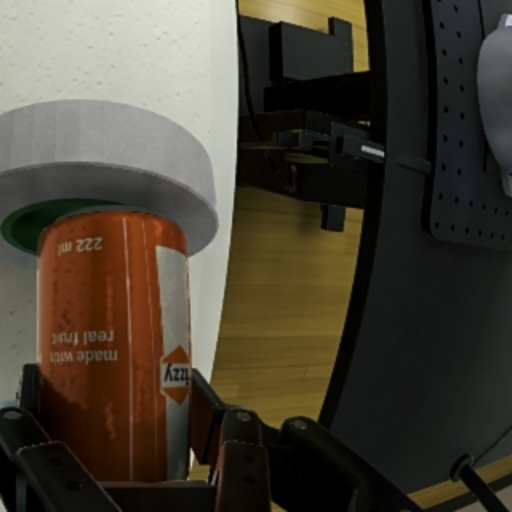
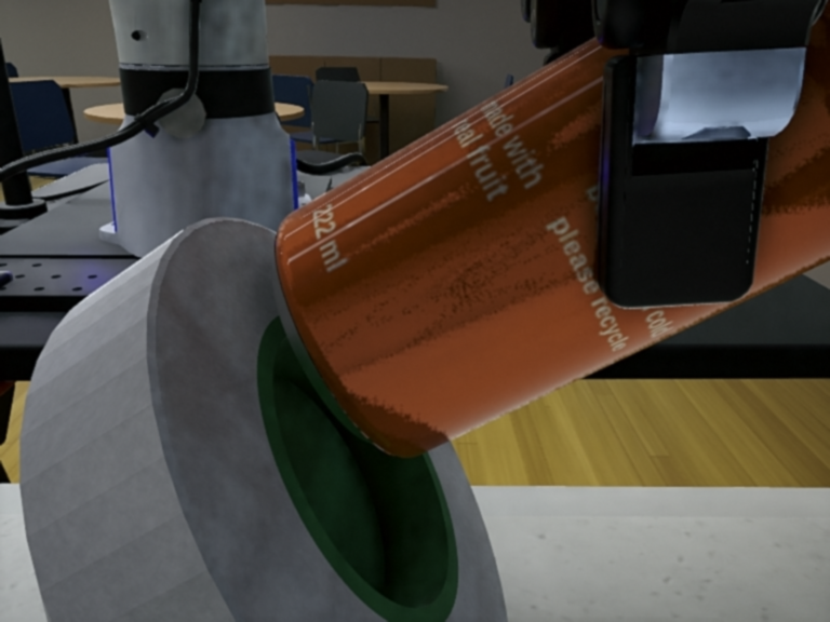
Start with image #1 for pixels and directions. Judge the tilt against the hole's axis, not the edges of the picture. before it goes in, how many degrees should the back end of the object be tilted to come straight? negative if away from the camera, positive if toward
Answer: +4°

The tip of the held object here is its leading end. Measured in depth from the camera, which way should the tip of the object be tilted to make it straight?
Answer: Away from the camera

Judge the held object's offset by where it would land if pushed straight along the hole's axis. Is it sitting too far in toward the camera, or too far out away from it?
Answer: Too far in toward the camera

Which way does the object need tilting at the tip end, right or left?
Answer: Right

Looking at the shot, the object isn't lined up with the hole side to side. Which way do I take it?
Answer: Left

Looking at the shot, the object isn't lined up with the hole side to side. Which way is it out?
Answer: Right

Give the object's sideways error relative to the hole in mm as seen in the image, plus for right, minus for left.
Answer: +12.5 mm
